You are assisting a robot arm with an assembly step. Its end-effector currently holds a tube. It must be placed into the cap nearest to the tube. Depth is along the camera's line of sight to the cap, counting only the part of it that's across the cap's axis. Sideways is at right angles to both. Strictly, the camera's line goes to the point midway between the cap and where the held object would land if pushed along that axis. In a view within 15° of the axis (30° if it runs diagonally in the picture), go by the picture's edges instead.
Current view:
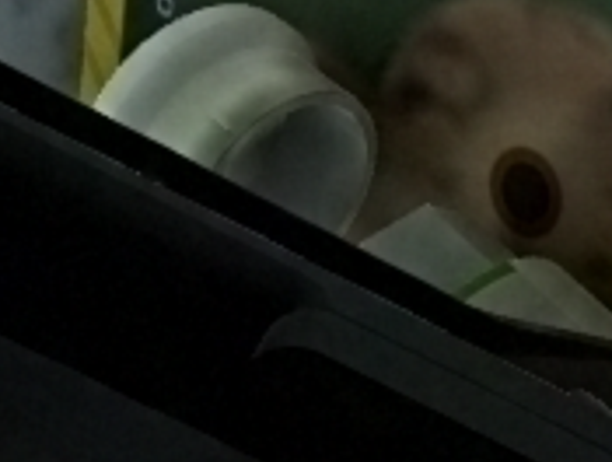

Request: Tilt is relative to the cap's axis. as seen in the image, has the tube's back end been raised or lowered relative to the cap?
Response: it's been lowered.

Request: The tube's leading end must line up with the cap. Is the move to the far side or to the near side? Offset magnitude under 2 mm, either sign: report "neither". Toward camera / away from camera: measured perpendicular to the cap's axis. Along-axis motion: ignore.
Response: Near side

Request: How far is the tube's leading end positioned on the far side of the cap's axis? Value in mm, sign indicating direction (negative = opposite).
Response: 4.5

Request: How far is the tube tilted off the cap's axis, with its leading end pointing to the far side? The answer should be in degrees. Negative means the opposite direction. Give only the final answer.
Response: 1

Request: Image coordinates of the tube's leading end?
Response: (396, 285)

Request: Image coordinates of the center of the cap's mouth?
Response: (286, 198)

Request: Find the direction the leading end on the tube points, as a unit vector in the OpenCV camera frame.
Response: [-0.69, -0.60, 0.40]

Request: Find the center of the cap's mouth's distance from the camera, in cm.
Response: 20.1 cm

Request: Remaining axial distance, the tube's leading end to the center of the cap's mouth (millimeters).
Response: 16.4 mm

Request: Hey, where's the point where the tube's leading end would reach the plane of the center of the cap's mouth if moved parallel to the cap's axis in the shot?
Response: (302, 214)

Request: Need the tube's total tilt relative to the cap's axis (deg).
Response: 5°
